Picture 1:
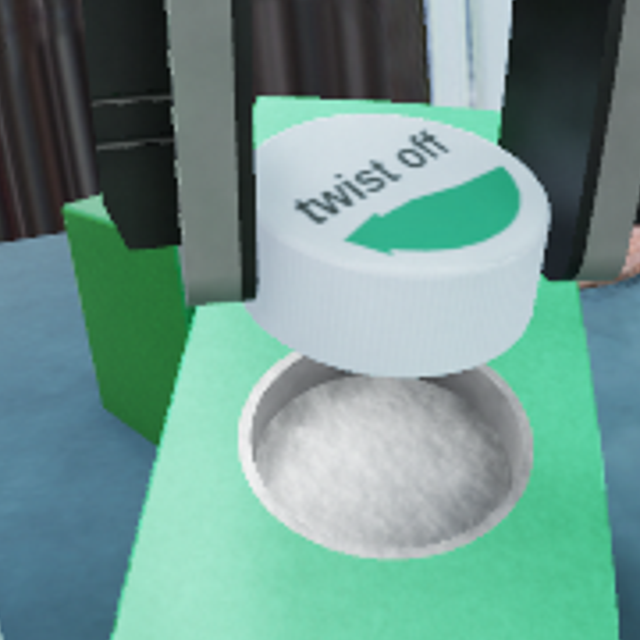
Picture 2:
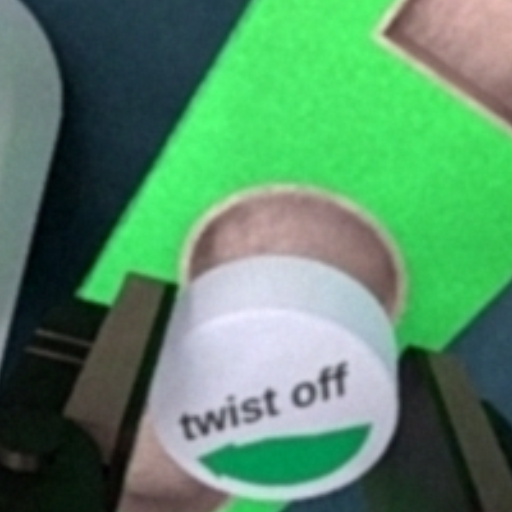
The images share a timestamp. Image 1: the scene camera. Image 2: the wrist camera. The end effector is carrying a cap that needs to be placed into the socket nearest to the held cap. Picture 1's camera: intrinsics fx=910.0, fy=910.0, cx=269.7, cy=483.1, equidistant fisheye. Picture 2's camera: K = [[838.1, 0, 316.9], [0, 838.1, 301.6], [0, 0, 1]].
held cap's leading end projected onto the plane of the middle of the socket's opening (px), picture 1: (376, 412)
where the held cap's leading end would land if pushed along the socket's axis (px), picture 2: (295, 268)
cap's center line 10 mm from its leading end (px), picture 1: (394, 199)
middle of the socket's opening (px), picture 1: (387, 432)
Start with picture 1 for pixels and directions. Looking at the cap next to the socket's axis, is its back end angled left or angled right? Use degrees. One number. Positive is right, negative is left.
3
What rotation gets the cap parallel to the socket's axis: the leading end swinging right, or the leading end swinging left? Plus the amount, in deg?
right, 3°
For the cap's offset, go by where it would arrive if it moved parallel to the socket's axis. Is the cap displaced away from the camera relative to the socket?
Yes
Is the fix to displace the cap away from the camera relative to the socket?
No
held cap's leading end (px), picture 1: (385, 276)
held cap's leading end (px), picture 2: (277, 356)
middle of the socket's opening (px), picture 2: (292, 286)
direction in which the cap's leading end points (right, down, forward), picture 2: [0.00, -0.55, 0.83]
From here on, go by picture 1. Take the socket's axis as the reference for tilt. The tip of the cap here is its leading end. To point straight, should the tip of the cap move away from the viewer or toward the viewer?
away
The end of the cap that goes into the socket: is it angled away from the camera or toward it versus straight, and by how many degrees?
Toward the camera, 4°
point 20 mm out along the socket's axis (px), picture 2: (276, 364)
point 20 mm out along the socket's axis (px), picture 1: (396, 315)
